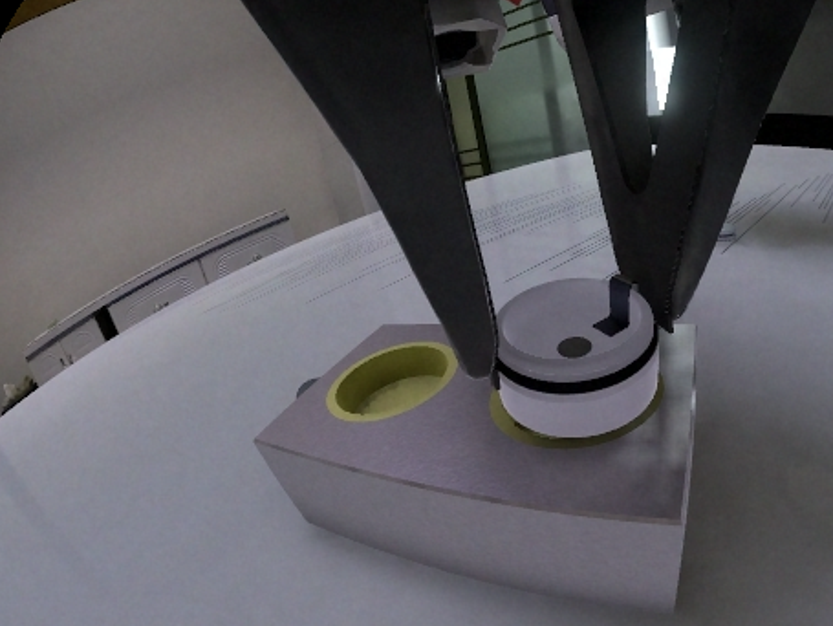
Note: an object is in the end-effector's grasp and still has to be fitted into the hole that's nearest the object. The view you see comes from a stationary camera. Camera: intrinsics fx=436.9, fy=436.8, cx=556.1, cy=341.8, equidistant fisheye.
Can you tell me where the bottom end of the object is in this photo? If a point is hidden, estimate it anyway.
(578, 379)
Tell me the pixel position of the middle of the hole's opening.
(575, 388)
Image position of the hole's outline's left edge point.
(501, 399)
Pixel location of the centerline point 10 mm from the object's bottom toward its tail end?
(573, 332)
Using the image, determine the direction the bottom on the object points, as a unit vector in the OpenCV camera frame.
[0.11, 0.80, 0.59]
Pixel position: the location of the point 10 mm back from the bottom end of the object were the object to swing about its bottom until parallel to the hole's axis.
(570, 328)
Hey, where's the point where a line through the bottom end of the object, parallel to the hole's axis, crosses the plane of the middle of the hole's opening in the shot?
(581, 403)
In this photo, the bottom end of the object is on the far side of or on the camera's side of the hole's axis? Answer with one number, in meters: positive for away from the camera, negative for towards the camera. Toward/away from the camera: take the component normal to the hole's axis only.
-0.005
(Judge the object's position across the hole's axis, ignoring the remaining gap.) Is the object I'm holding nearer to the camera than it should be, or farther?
It's nearer than it should be.
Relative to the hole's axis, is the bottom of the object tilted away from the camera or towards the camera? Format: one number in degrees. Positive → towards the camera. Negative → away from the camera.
-8
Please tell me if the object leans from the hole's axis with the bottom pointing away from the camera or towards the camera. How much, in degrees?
away, 8°
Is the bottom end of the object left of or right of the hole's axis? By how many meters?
right, 0.001 m
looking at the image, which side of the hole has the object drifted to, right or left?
right
